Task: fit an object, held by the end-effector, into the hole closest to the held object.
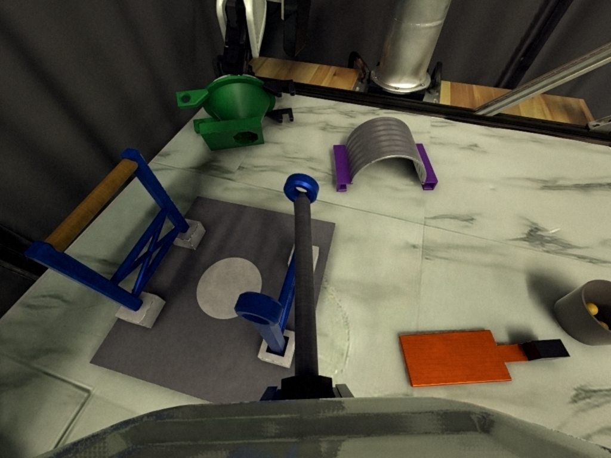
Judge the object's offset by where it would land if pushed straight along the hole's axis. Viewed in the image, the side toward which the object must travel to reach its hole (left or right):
Left
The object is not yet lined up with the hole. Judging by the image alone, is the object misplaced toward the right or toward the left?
Toward the right
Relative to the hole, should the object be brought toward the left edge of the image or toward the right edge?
It should be brought toward the left edge.
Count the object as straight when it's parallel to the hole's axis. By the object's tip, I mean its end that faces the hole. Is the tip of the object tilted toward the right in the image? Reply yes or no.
no
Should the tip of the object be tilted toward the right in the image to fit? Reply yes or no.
yes
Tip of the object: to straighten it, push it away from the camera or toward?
Toward
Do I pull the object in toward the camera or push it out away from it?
Push it out away from the camera, 4.7 mm.
